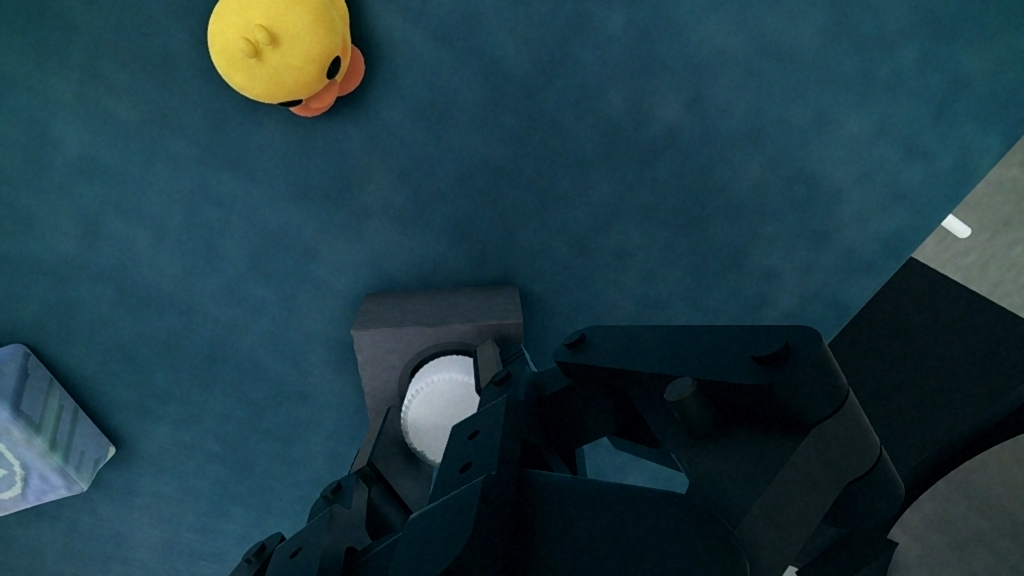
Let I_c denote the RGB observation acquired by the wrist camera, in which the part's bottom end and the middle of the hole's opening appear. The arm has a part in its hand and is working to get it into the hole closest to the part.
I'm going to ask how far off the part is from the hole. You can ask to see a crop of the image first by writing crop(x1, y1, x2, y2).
crop(370, 280, 570, 480)
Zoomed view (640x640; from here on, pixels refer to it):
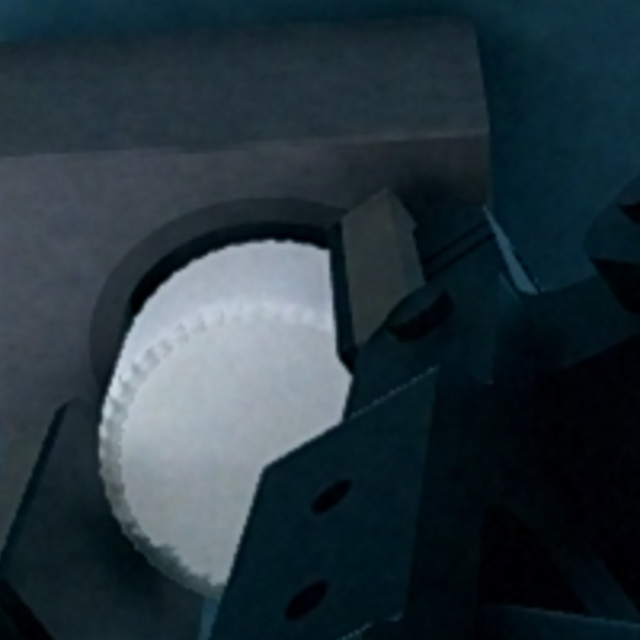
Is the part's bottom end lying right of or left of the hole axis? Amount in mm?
right, 0.2 mm
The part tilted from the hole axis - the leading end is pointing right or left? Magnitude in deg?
right, 1°
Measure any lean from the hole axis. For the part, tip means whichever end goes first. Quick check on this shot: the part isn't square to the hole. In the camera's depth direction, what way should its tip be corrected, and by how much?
Toward the camera, 18°
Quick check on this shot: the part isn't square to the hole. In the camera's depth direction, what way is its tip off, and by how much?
Away from the camera, 18°
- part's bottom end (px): [272, 387]
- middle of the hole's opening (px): [272, 349]
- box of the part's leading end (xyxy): [117, 238, 424, 532]
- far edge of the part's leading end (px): [262, 531]
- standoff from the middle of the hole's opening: 5.4 mm
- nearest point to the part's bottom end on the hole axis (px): [270, 384]
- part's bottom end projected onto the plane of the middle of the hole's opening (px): [273, 352]
